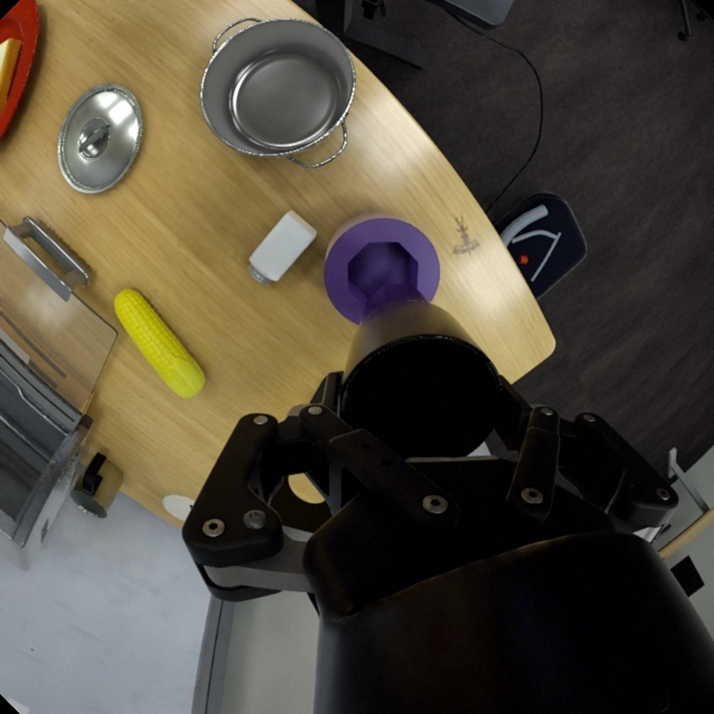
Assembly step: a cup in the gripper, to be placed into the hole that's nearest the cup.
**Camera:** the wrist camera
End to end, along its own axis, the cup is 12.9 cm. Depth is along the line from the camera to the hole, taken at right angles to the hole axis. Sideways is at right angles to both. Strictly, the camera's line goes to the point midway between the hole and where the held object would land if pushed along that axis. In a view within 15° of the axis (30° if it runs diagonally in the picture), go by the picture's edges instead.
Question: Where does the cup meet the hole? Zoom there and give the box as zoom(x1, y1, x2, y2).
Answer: zoom(250, 180, 550, 480)
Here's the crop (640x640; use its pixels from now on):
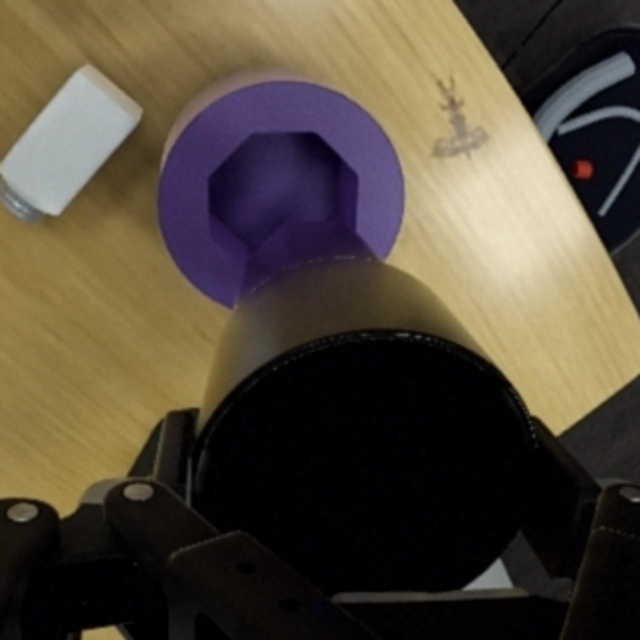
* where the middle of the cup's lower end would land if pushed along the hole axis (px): (300, 250)
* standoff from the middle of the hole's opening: 36.8 mm

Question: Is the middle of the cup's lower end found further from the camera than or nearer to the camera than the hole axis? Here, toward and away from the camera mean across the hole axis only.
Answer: further

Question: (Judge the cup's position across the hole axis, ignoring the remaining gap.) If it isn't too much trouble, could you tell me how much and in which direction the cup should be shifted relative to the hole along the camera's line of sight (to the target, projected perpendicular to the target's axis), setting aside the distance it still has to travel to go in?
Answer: 20.9 mm toward the camera

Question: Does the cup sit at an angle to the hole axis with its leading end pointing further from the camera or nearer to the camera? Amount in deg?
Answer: further, 5°

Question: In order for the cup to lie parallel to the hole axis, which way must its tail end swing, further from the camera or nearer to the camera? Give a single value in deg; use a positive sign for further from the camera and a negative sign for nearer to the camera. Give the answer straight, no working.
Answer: 5
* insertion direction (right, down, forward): [-0.05, -0.51, 0.86]
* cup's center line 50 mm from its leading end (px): (329, 342)
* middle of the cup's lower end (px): (314, 286)
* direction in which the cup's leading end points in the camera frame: [0.02, -0.45, 0.89]
